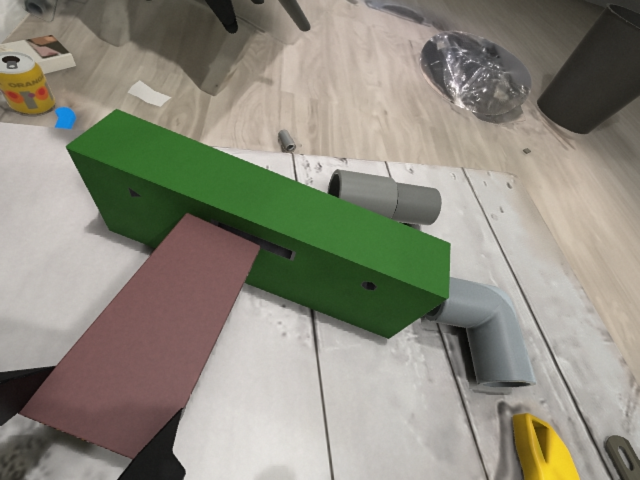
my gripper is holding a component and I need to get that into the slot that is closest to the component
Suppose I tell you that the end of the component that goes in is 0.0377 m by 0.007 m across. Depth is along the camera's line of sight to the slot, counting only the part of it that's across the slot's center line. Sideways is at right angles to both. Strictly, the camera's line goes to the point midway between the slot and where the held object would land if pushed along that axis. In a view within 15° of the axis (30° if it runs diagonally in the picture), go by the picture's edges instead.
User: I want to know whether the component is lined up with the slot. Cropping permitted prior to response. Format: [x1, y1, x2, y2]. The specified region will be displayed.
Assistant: [10, 110, 380, 480]
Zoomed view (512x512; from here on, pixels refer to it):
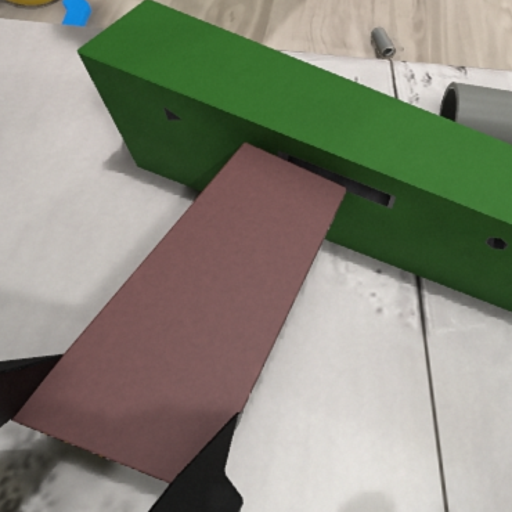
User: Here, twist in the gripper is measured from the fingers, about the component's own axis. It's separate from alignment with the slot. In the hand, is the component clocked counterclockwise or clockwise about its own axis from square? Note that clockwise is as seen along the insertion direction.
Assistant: Clockwise
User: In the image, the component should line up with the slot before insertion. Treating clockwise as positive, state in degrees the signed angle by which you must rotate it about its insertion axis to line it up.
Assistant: -5.7°
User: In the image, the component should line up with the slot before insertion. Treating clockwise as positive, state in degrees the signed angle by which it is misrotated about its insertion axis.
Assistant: +5.7°
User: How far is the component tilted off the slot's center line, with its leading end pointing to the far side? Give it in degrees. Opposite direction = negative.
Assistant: 1.4
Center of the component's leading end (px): (296, 170)
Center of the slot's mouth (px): (336, 180)
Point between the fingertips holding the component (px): (159, 390)
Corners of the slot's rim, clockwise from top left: (282, 152), (391, 195), (387, 206), (282, 165)
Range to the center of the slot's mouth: 14.7 cm
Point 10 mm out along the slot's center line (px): (323, 203)
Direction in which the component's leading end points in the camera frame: [0.27, -0.74, 0.62]
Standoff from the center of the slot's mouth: 2 mm
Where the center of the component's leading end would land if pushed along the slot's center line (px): (298, 166)
